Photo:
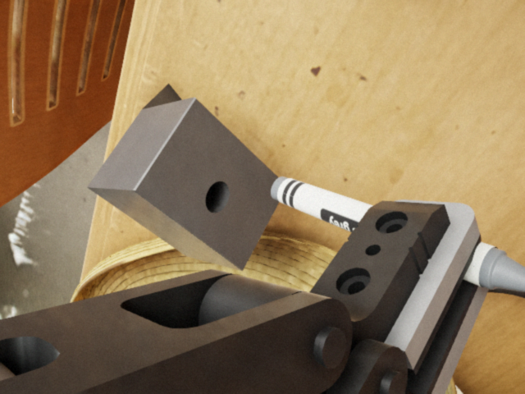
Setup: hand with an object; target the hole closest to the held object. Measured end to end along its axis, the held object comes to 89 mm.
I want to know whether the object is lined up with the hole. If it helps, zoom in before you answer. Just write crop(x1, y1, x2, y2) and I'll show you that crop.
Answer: crop(170, 100, 370, 300)
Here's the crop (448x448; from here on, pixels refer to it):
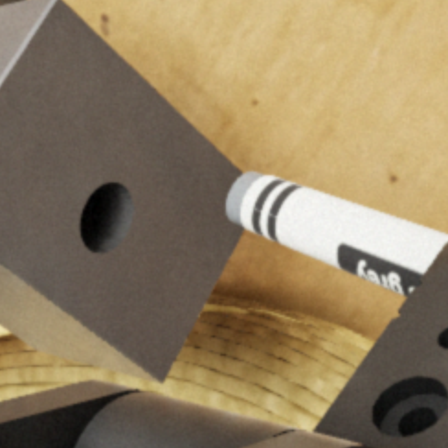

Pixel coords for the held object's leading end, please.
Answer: [242, 196]

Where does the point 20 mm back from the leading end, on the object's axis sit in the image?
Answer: [325, 226]

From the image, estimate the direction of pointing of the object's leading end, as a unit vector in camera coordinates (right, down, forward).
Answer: [-0.53, -0.22, 0.82]

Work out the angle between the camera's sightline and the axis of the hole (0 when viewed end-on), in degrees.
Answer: 34

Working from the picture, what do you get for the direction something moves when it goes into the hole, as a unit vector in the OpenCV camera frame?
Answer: [-0.63, -0.04, 0.78]

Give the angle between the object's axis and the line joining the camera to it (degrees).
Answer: 36

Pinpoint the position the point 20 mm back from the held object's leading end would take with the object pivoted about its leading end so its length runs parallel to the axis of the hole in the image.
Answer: [340, 199]

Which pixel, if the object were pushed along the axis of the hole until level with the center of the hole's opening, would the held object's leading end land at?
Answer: [135, 192]

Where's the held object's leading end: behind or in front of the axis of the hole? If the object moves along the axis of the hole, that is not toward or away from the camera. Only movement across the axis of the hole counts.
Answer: behind

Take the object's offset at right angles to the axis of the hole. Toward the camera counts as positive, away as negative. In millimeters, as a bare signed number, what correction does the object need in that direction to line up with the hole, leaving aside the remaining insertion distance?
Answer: 5.4

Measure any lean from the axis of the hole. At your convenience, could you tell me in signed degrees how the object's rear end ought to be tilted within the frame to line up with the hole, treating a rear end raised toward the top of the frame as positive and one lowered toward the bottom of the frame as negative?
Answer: +11°

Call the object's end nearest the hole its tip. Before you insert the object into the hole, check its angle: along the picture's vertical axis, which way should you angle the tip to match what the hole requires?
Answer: Down

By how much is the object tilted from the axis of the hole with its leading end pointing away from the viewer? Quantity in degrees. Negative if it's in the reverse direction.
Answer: 6

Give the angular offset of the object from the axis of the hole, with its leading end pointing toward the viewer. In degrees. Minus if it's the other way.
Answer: -6
